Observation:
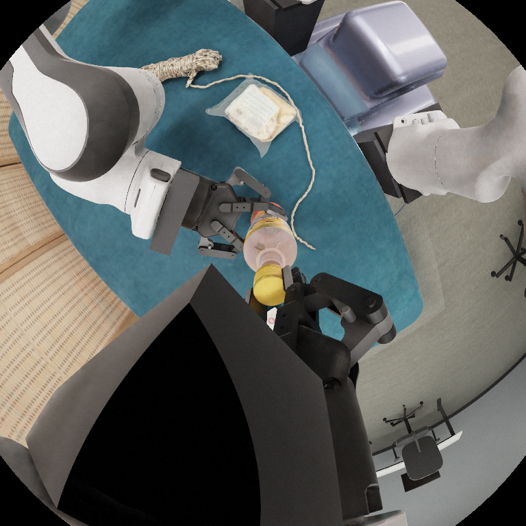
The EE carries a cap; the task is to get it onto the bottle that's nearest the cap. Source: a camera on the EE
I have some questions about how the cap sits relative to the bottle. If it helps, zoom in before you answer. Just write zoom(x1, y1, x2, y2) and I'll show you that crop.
zoom(220, 210, 320, 310)
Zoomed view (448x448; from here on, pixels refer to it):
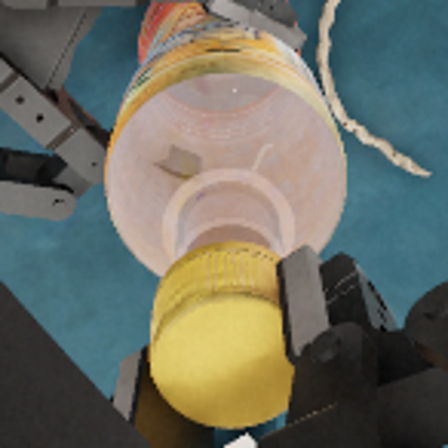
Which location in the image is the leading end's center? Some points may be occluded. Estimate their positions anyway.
[230, 311]
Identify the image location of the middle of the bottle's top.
[230, 268]
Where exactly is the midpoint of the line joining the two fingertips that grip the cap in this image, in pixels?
[243, 354]
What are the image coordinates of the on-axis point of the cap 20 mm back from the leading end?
[231, 364]
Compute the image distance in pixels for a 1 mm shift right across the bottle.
4.4
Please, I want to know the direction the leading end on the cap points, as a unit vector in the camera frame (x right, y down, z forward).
[0.03, -0.41, 0.91]
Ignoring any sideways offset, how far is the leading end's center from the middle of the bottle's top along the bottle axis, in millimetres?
29.2 mm
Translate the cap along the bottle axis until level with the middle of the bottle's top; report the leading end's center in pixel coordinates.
[229, 245]
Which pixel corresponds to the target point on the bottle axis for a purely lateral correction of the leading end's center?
[231, 335]
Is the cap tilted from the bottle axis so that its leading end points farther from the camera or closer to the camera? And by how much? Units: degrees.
farther, 1°
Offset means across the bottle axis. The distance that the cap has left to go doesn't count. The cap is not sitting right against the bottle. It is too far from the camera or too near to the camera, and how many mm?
Too near to the camera, by 5.7 mm.
